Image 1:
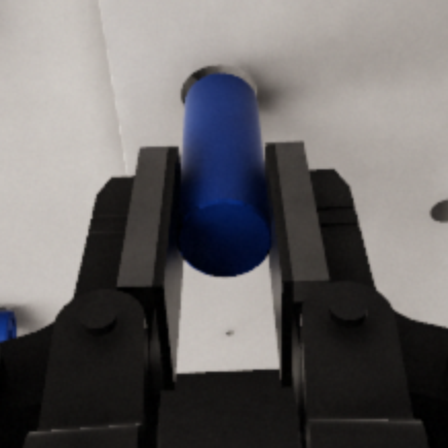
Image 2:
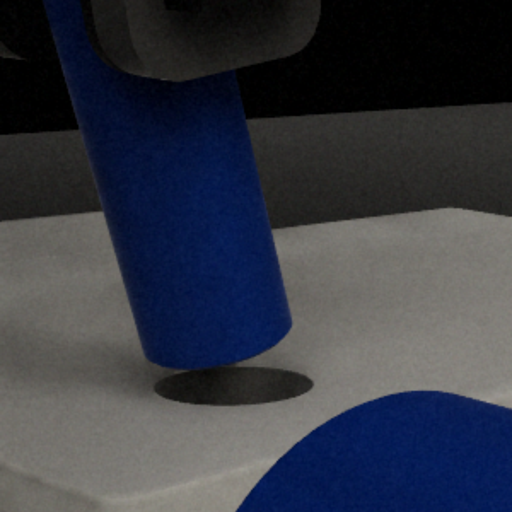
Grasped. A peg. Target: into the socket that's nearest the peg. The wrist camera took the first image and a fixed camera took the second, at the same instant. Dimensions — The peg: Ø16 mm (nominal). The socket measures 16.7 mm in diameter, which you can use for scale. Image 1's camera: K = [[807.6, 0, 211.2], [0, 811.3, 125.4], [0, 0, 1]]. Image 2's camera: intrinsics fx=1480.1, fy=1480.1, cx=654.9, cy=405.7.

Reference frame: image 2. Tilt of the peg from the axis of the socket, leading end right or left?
right
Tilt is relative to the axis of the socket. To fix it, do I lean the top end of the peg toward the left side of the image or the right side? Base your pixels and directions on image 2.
Right side
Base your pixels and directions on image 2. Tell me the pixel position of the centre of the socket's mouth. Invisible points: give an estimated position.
(234, 384)
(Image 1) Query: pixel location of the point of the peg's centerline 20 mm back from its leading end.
(222, 151)
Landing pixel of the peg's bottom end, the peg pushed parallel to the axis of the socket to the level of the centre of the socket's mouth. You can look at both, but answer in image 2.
(221, 386)
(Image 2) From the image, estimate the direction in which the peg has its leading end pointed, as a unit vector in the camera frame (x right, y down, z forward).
[0.10, 0.88, 0.46]
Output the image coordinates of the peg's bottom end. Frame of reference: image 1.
(221, 105)
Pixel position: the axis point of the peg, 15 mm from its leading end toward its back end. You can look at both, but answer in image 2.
(186, 209)
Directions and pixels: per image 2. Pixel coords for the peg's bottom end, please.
(219, 339)
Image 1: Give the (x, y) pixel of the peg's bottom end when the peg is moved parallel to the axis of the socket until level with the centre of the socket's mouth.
(220, 89)
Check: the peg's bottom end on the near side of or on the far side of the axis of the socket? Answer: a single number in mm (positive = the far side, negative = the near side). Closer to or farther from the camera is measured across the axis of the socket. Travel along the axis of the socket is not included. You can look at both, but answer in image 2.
-1
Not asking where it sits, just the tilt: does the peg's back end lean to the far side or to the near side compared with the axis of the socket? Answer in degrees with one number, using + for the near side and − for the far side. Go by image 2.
9.5
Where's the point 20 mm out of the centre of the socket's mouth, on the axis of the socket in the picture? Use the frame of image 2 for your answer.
(228, 204)
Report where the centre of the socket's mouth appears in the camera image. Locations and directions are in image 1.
(218, 94)
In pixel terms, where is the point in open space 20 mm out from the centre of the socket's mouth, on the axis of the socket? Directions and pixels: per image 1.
(222, 158)
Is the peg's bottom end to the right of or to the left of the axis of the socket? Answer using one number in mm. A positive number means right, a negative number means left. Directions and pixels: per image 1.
0
